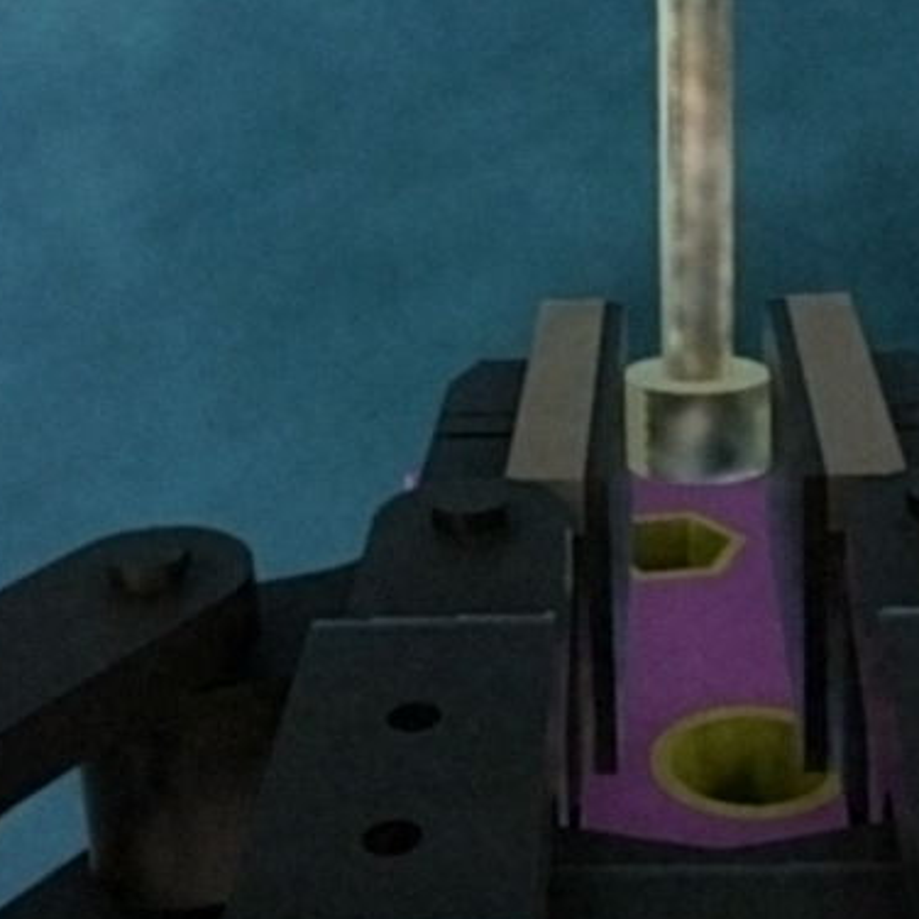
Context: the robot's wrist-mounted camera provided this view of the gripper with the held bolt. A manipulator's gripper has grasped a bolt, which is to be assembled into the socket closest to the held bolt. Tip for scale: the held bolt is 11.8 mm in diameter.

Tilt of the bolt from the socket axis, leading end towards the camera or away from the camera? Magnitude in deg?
Towards, 6°
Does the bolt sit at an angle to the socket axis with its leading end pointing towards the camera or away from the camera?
Towards
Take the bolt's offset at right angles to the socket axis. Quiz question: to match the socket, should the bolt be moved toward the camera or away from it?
Away from it
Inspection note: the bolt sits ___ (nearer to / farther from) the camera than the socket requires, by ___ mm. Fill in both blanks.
Nearer to, 5.2 mm
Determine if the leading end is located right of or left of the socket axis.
Left
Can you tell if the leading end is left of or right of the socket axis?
Left
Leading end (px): (697, 462)
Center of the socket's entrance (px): (751, 759)
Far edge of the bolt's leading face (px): (698, 441)
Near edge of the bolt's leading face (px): (696, 486)
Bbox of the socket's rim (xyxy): [669, 716, 832, 806]
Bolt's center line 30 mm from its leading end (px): (695, 93)
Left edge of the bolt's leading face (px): (624, 462)
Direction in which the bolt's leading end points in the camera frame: [0.02, 0.98, 0.20]
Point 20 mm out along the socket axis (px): (751, 554)
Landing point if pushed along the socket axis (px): (699, 792)
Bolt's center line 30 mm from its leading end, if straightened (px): (695, 101)
